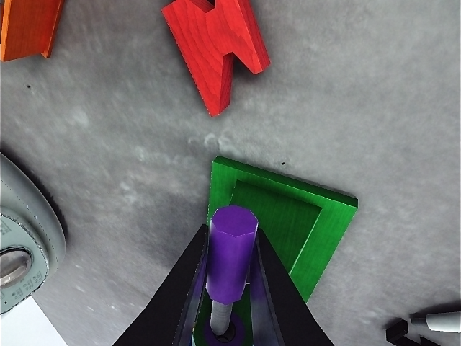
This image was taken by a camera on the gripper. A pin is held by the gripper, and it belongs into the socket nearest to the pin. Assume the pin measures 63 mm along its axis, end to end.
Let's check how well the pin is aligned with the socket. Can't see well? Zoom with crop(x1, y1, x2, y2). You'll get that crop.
crop(170, 246, 270, 346)
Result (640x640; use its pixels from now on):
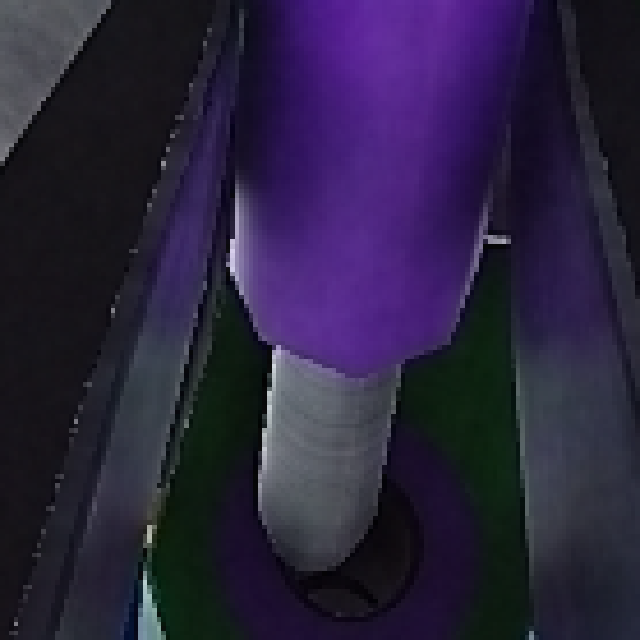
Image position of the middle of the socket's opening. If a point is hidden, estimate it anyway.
(348, 541)
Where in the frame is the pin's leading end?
(312, 529)
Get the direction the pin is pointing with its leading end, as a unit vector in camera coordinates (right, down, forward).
[-0.10, 0.84, 0.53]
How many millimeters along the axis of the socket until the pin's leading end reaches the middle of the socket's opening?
0.8 mm
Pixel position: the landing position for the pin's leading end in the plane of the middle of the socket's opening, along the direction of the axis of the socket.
(311, 535)
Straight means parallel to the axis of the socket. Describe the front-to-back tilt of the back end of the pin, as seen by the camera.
Leaning away from the camera
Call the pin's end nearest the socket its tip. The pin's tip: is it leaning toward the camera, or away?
toward
